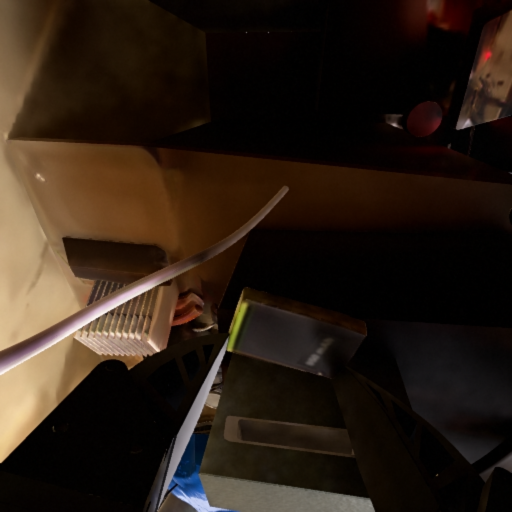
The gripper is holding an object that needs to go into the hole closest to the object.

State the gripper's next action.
Tilt the object's tail end 15° to the left and 4° further from the camera, pivoting on its leading end. Move the object 7 mm to the right and 16 mm nearer to the camera. Then push it straight in.
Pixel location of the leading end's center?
(281, 361)
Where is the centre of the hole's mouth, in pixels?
(295, 436)
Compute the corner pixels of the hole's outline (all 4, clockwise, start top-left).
(238, 418), (356, 432), (360, 455), (234, 439)
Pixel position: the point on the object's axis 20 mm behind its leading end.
(291, 335)
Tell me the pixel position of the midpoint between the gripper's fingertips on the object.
(286, 345)
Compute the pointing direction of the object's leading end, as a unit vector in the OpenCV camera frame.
[-0.19, 0.81, 0.56]
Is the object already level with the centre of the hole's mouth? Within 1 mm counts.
No
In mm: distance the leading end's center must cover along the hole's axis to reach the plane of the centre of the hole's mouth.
37 mm
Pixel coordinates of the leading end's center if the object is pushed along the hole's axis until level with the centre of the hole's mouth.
(282, 405)
